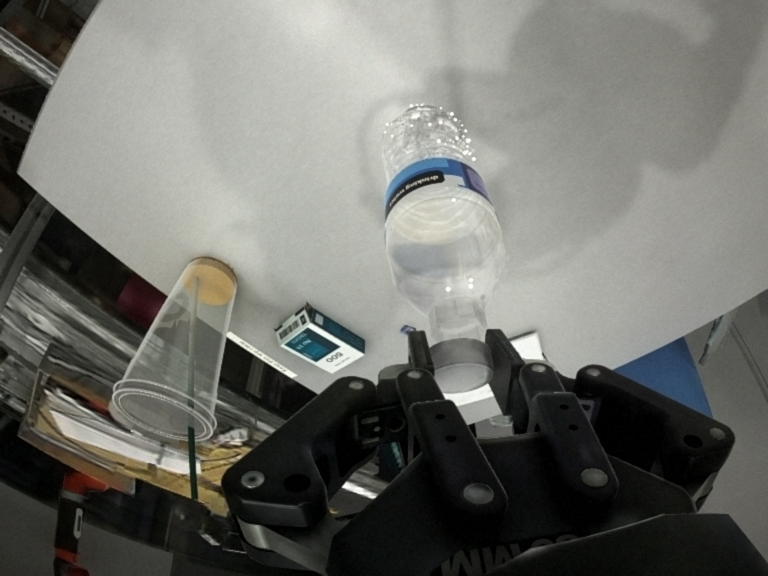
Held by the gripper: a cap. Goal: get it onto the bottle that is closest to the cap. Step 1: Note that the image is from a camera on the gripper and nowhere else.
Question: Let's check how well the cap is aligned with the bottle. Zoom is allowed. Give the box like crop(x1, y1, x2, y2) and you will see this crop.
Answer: crop(390, 290, 510, 410)
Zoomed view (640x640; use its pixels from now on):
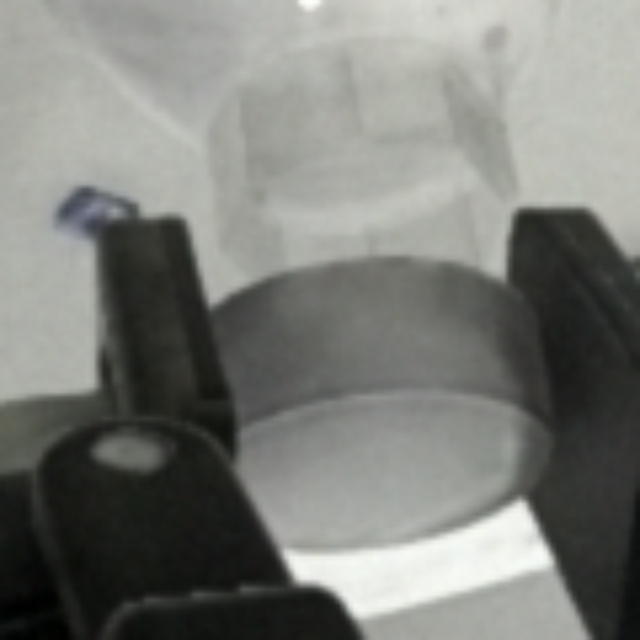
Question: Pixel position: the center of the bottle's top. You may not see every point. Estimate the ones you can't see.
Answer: (370, 224)
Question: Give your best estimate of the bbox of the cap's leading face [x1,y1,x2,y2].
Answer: [169, 249, 537, 430]
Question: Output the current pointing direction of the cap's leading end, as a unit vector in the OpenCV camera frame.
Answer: [-0.01, -0.78, 0.62]
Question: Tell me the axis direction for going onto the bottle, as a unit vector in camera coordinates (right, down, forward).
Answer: [0.00, -0.71, 0.70]
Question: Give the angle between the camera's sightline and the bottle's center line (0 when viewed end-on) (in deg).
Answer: 52.7
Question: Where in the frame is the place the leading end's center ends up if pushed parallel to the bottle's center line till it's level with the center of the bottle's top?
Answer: (343, 276)
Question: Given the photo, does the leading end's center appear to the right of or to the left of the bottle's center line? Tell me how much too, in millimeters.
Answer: 2.7 mm left
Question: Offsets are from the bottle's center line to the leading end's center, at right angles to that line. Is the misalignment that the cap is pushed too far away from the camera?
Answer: Yes
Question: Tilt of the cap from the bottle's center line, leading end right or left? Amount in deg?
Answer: 0.7° right
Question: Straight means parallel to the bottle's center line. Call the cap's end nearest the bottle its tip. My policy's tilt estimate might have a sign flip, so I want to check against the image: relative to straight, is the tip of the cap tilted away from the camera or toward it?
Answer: The tip is tilted toward the camera.
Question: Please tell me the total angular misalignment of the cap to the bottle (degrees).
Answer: 6.2
